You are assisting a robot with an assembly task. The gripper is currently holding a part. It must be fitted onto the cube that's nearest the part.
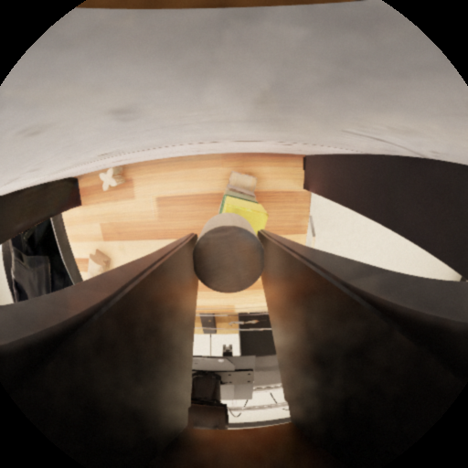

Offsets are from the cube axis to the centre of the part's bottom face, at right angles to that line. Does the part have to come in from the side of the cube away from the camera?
No
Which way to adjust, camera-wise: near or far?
Far.
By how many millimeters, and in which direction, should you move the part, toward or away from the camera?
4.3 mm away from the camera
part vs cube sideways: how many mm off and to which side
8.6 mm, left
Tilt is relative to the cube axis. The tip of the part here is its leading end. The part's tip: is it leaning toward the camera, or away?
away
